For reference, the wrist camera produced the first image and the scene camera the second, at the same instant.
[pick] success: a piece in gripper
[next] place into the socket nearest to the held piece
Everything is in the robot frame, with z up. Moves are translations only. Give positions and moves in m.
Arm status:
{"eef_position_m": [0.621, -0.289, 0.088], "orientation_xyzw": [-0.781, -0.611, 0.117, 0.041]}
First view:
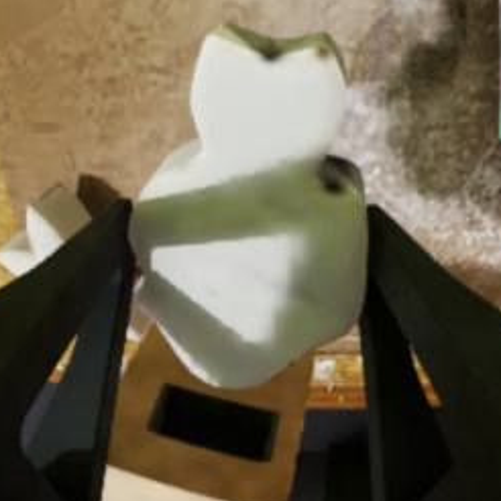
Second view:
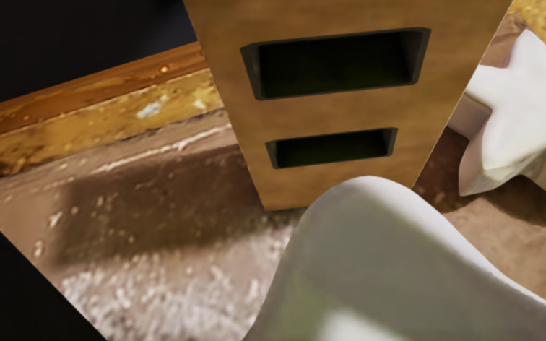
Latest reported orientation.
[-0.781, -0.611, 0.117, 0.041]
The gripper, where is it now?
[0.621, -0.289, 0.088]
